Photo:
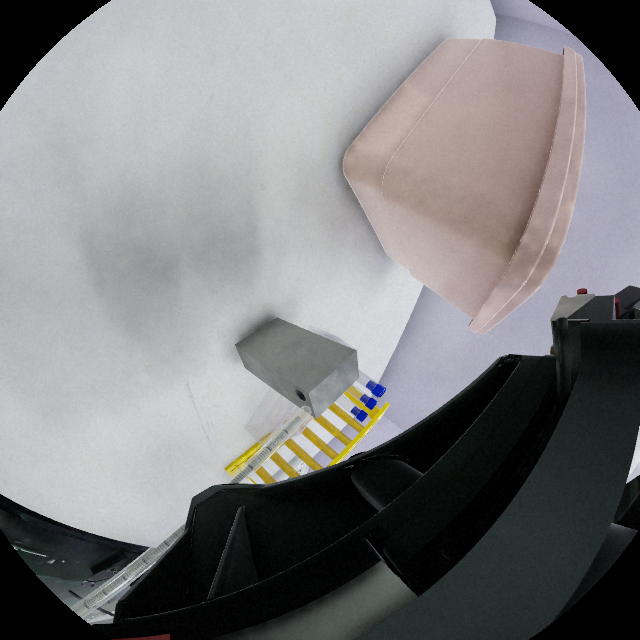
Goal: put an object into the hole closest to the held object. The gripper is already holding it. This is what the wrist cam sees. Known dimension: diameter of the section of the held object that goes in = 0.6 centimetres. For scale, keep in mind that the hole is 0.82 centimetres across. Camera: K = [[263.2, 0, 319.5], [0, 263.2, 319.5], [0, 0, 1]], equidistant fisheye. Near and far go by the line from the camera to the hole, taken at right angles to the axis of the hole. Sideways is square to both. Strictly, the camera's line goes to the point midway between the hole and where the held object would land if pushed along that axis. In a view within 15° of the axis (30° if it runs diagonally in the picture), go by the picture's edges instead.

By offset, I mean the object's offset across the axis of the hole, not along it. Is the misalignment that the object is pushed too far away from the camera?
No

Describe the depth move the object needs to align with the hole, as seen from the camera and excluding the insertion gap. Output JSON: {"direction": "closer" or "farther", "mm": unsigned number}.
{"direction": "farther", "mm": 7}

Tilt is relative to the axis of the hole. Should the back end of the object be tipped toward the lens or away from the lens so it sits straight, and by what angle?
Away from the lens, 14°

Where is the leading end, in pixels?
[308, 408]

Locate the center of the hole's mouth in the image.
[300, 395]

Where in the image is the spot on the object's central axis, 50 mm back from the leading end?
[242, 475]

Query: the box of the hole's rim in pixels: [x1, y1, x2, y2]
[295, 389, 305, 400]

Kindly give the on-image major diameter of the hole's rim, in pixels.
15 px

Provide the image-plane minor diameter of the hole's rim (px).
5 px

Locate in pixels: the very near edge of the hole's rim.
[302, 393]

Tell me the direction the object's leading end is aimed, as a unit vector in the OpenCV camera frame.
[0.54, -0.39, 0.75]

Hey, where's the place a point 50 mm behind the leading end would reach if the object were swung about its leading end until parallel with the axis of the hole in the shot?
[234, 470]

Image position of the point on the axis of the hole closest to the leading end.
[294, 400]

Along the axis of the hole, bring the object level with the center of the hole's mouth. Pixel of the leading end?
[314, 403]
